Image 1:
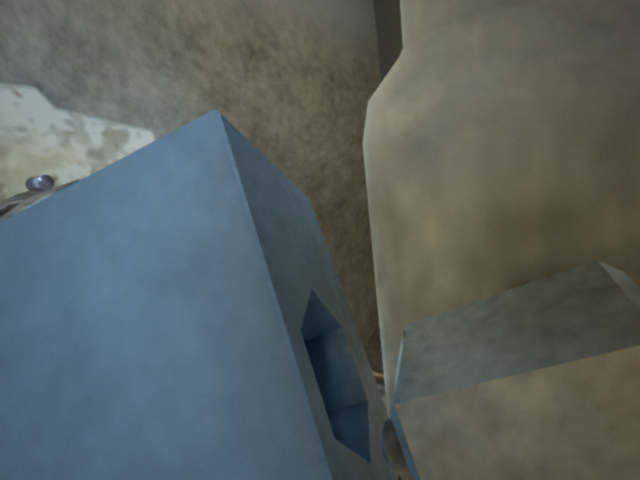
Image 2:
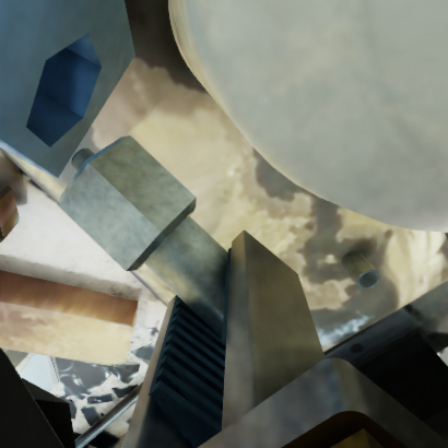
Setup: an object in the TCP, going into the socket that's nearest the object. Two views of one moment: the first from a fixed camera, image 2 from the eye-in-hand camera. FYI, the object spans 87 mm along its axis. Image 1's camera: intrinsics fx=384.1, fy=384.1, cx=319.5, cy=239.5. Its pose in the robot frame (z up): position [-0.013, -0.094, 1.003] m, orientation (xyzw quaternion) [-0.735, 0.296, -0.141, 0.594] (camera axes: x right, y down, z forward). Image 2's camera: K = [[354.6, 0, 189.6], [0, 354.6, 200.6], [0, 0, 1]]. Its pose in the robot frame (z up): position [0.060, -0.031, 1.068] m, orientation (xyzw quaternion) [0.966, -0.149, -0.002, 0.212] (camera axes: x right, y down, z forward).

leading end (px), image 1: x=389, y=446
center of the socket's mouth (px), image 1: x=339, y=370
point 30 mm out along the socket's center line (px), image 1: x=480, y=321
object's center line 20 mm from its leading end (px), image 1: x=516, y=423
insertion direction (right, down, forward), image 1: [-0.90, 0.38, 0.19]
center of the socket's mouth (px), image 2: x=67, y=93
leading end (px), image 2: x=78, y=155
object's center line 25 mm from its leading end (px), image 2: x=133, y=207
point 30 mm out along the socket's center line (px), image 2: x=155, y=141
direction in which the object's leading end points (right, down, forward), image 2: [-0.73, -0.68, 0.05]
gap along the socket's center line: 7.5 mm
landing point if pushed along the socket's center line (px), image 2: x=58, y=144
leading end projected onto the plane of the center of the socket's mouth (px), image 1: x=347, y=459
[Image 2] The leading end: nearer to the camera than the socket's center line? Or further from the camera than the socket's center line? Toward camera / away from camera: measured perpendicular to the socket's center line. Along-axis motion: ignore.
further
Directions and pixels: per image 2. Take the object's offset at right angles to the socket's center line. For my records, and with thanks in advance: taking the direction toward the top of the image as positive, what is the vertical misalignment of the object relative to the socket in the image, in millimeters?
-15.3 mm
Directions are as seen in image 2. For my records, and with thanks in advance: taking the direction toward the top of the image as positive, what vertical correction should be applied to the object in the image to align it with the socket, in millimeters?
+15.3 mm
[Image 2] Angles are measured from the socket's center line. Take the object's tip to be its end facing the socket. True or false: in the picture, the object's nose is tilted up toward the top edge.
True
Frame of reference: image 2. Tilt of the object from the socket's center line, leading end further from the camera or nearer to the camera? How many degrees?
1° further
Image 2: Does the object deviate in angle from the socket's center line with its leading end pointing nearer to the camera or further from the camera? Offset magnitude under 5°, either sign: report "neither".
neither
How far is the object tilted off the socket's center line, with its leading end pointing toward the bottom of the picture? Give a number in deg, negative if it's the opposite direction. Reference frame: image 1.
-3
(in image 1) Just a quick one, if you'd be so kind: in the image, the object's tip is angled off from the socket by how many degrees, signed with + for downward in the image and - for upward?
-3°
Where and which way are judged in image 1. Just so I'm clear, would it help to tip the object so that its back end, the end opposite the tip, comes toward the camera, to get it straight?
No
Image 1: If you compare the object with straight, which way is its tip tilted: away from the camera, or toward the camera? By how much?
Away from the camera, 14 degrees
